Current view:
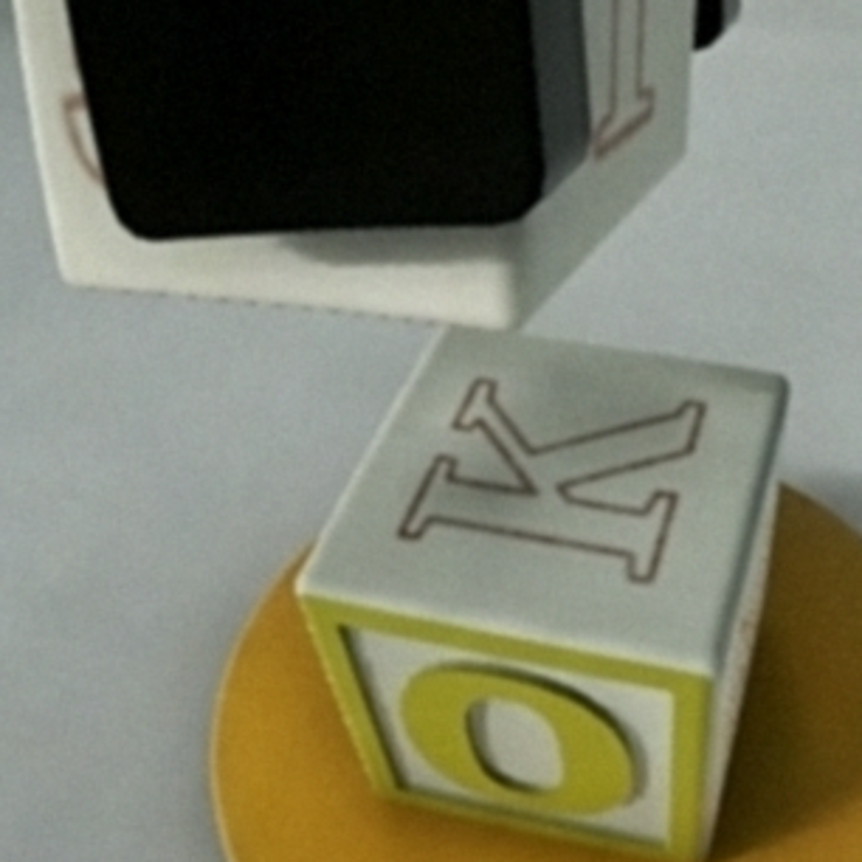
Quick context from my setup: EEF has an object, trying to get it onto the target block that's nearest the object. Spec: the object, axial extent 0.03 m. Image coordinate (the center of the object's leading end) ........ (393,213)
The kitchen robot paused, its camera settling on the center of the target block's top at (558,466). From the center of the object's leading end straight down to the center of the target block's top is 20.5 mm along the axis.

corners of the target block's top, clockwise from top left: (440,313), (795,368), (723,676), (284,587)
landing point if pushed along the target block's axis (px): (431,447)
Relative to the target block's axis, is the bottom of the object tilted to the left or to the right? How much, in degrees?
left, 2.6 deg
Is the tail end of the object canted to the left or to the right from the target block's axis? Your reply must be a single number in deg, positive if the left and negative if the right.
-2.6
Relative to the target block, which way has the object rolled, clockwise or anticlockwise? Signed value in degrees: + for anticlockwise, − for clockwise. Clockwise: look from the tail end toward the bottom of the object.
-3.1
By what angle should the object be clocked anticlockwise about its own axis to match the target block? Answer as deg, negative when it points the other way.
3.1
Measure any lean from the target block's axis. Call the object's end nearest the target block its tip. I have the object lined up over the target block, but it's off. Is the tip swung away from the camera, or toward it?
Toward the camera.
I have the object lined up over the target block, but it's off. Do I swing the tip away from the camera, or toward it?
Away from the camera.
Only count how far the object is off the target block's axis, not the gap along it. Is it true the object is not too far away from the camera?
No
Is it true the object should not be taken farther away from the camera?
Yes
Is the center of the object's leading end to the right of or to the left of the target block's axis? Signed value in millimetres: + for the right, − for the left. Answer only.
-9
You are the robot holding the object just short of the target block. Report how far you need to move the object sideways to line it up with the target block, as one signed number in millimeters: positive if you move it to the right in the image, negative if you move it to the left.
+9 mm
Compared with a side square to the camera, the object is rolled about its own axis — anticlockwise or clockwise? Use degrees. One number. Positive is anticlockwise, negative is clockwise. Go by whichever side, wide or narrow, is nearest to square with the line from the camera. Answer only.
-29.9
